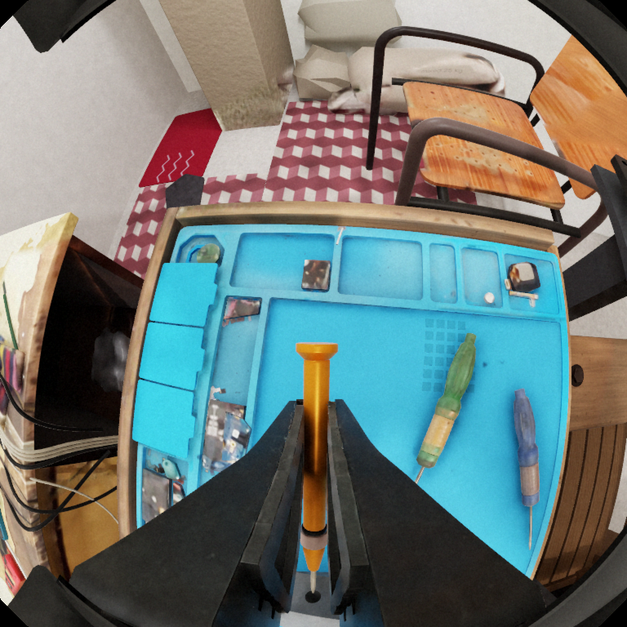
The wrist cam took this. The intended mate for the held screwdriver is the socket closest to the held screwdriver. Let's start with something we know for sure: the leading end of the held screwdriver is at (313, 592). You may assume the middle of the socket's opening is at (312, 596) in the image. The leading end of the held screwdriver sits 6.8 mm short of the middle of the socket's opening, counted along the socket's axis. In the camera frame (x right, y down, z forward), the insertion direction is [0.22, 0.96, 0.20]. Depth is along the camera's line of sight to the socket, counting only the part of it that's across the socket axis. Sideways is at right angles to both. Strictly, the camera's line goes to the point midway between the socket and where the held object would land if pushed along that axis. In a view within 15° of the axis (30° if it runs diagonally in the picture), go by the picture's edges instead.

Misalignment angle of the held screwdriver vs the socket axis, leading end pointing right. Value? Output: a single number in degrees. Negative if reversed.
-18

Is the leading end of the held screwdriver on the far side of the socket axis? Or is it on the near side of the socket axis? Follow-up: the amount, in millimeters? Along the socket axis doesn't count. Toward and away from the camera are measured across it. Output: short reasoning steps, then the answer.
Leading end at (313, 592), socket at (312, 596)
Gap along the axis ≈ 6.8 mm
Pushed straight in, it lands at (316, 597)
Its miss has a component of 2.4 px to the near side
Scale that way ≈ 1.8 px/mm
Offset = 2.4 / 1.8 = 1.3 mm
Answer: 1.3 mm to the near side

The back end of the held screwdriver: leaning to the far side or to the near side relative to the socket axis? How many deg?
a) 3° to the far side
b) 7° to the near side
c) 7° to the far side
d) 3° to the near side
c

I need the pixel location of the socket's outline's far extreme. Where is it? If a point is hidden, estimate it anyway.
(309, 591)

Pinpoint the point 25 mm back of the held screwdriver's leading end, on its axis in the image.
(313, 557)

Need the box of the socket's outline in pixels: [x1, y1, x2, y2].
[305, 590, 320, 603]

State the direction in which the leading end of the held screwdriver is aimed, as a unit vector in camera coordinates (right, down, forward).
[-0.01, 1.00, -0.05]

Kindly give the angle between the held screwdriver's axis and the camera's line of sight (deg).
38

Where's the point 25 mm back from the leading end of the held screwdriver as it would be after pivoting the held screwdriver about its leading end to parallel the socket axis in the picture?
(298, 569)
